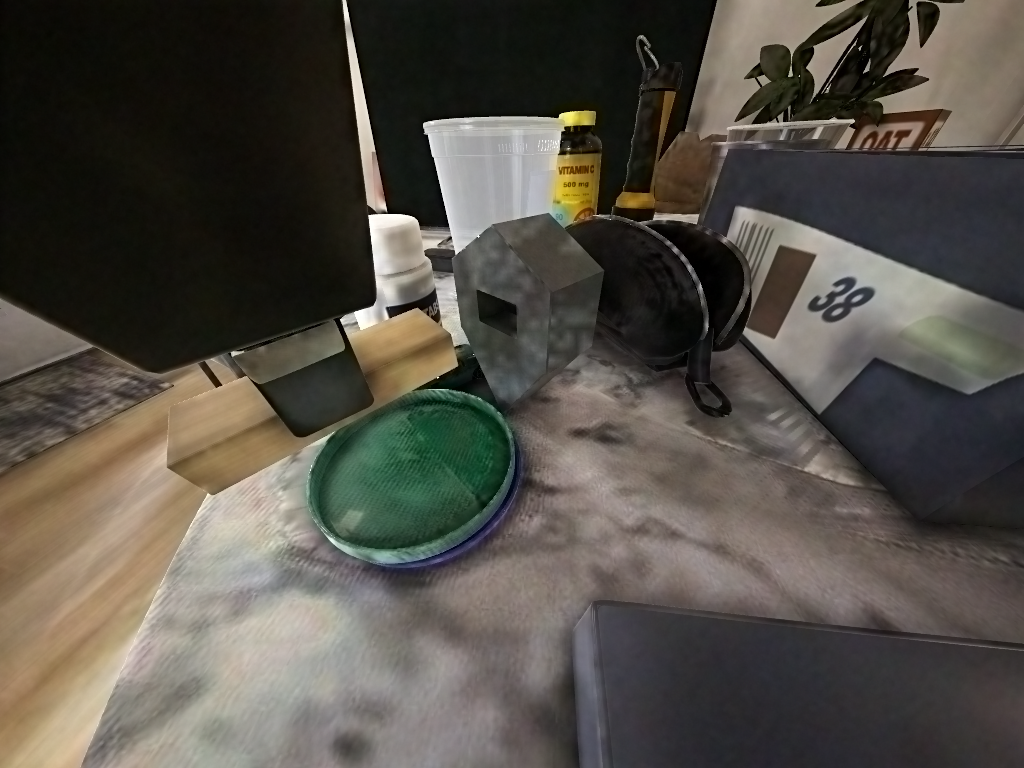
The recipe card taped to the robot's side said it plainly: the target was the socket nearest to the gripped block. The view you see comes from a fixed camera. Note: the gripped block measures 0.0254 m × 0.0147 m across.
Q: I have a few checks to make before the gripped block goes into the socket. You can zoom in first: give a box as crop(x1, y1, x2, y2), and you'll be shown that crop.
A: crop(50, 30, 670, 650)
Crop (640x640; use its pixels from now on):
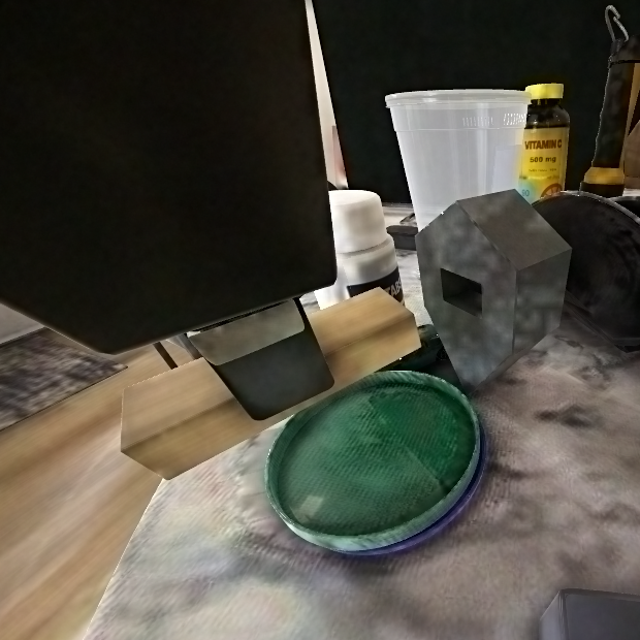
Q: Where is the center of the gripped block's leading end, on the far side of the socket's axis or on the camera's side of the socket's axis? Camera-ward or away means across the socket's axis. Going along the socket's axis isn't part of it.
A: Camera's side
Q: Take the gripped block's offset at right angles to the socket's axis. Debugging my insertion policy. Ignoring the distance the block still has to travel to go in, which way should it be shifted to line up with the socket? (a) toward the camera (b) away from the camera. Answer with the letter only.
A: b
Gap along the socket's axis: 33.5 mm
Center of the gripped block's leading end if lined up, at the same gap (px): (395, 320)
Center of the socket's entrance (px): (460, 293)
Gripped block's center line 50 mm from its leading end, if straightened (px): (248, 378)
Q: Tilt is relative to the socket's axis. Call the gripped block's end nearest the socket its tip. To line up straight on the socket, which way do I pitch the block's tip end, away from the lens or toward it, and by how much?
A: Away from the lens, 6°
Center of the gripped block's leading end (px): (400, 315)
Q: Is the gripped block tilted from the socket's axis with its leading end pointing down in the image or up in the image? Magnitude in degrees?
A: Up, 2°
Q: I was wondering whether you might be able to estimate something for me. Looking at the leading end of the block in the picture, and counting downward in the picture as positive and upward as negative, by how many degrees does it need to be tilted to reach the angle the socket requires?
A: +2°
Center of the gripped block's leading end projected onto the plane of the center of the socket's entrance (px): (467, 288)
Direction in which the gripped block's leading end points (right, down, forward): [0.77, -0.47, 0.43]
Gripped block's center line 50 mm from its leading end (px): (253, 383)
